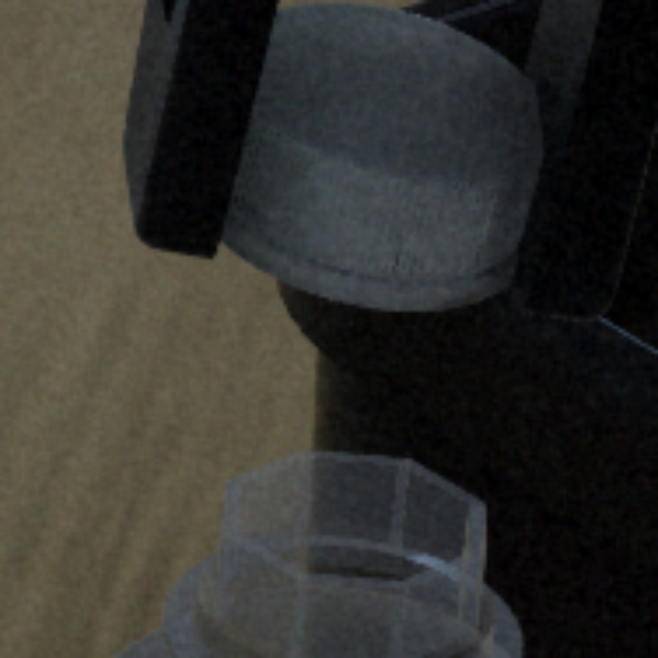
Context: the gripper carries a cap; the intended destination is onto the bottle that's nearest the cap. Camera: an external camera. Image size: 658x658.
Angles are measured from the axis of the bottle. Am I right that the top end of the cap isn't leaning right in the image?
No
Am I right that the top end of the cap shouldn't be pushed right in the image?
Yes
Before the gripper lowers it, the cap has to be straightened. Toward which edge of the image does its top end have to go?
Left
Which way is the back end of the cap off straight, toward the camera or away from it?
Toward the camera, by 4°.
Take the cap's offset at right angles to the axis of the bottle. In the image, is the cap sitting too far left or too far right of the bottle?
Left
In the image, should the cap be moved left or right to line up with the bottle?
Right
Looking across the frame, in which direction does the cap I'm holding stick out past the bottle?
To the left.
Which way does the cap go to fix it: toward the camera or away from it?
Toward the camera, 4.8 mm.
